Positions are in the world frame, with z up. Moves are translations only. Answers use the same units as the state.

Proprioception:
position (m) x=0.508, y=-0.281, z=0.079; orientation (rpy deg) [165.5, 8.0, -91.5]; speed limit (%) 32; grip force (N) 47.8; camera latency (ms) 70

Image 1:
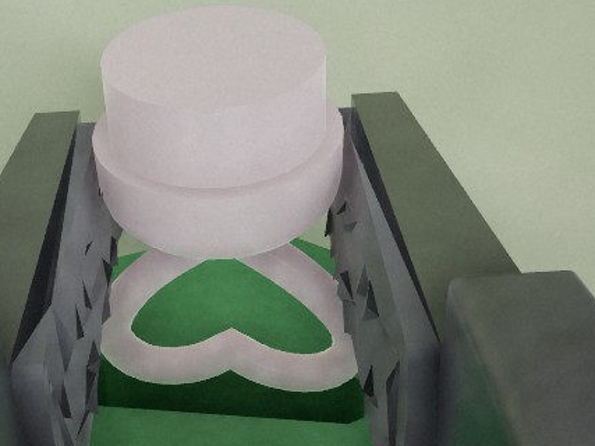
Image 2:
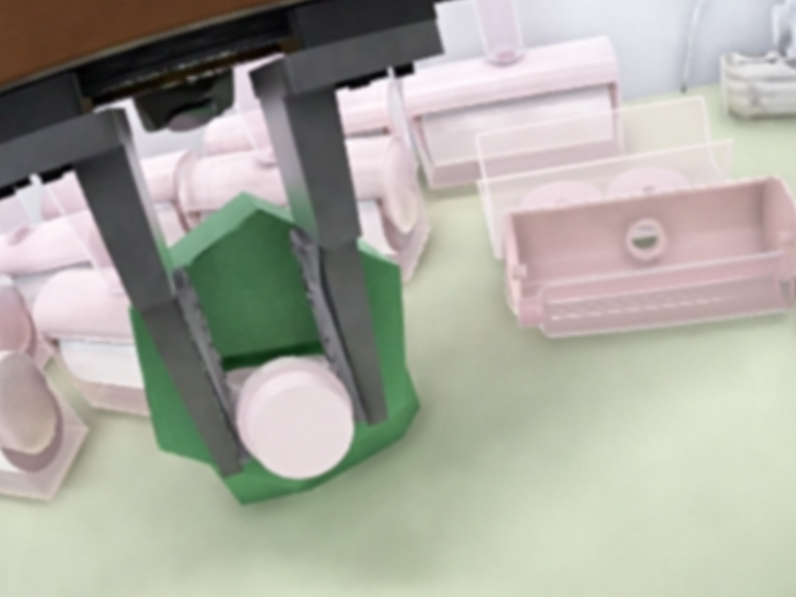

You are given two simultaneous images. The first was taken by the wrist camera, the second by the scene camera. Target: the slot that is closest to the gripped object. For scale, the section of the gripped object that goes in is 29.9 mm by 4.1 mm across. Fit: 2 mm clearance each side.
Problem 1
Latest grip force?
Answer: 47.8 N
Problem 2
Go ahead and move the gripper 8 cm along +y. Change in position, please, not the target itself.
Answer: x=0.000, y=0.080, z=0.000
